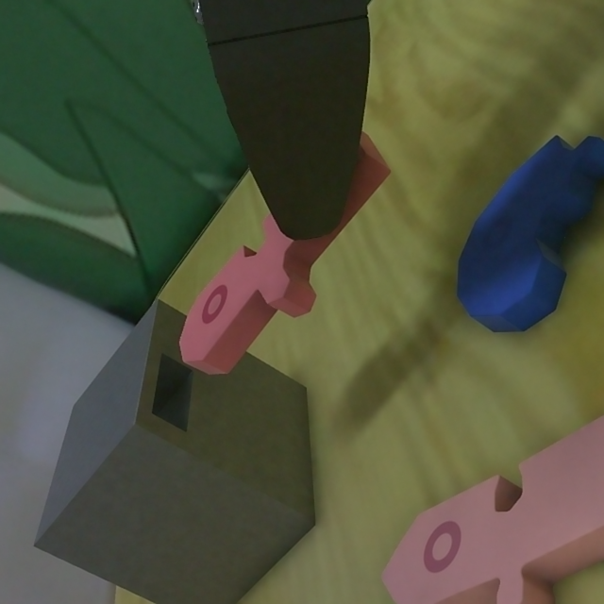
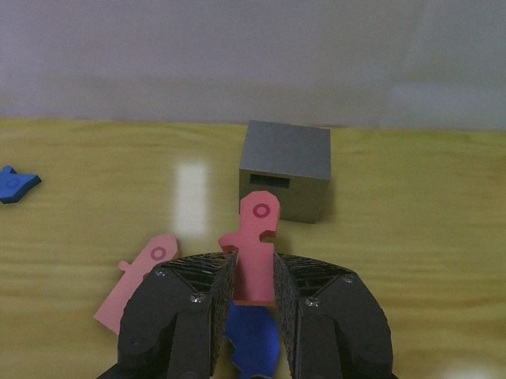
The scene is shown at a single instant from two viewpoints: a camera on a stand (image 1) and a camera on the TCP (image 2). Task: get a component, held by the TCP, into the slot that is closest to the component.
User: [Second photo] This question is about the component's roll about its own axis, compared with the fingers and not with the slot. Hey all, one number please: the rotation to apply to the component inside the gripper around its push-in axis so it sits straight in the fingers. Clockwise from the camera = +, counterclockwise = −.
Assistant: 8°
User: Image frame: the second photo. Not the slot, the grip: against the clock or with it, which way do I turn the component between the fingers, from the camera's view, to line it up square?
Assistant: with
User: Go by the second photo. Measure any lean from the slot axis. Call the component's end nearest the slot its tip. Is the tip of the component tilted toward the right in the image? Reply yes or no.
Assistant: no
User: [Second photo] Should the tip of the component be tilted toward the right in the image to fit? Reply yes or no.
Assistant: yes
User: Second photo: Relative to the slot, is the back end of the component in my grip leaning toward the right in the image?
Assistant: Yes
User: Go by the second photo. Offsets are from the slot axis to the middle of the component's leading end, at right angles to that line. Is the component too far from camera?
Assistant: No
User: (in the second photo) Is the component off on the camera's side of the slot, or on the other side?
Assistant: the camera's side
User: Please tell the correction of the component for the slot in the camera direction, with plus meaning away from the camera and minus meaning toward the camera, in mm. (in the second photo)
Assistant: +3 mm
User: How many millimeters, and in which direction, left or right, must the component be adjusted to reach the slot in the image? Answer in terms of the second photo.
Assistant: 4 mm, right
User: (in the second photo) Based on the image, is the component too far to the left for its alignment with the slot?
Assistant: Yes
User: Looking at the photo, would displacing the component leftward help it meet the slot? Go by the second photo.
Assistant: No
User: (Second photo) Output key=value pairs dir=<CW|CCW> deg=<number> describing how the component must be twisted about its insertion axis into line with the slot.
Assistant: dir=CW deg=9
